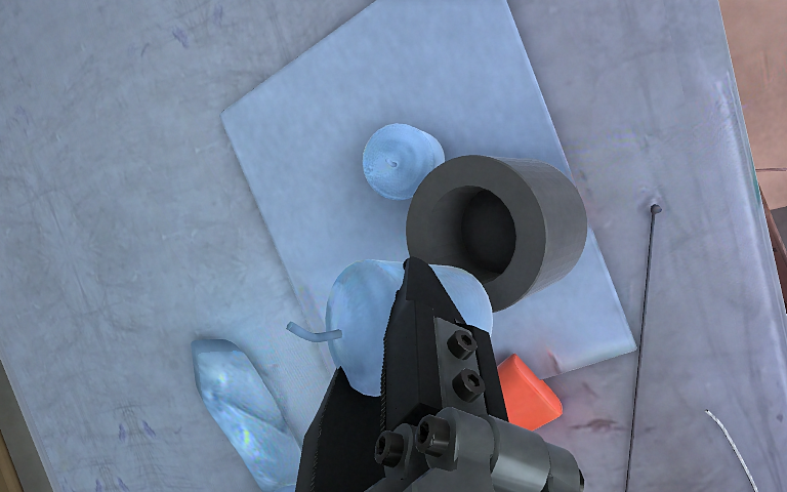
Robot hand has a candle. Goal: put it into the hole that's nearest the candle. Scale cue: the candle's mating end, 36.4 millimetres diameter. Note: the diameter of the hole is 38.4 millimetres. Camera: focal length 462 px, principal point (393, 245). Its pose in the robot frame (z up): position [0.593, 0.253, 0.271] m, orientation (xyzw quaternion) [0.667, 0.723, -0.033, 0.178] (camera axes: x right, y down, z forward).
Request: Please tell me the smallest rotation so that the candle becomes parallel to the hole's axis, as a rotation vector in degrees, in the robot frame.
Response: [-9, 6, 2]
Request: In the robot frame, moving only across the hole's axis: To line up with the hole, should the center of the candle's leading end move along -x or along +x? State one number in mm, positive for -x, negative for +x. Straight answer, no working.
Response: 23.7
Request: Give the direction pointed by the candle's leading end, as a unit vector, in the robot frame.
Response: [0.14, 0.49, -0.86]
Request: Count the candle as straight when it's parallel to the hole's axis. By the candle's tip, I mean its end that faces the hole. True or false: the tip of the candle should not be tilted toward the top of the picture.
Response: False
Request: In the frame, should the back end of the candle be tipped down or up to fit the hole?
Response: down
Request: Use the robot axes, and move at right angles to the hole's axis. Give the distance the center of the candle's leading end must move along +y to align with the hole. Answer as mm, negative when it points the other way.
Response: -9.2
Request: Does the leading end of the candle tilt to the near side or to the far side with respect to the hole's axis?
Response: near side
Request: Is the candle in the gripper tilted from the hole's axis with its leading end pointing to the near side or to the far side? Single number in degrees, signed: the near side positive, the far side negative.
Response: 5
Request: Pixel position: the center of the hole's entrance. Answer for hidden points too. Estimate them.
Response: (468, 235)
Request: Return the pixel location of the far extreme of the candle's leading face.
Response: (419, 324)
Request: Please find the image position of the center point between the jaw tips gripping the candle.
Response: (388, 299)
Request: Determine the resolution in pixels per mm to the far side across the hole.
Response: 2.3
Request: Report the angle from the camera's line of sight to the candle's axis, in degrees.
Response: 39 degrees
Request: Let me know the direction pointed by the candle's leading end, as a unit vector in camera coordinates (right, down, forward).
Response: [0.72, 0.02, 0.70]
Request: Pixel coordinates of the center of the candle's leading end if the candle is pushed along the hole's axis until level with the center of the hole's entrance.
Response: (486, 301)
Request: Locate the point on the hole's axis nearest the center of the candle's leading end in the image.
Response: (434, 242)
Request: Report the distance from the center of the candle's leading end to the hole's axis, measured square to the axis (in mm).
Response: 25.8 mm
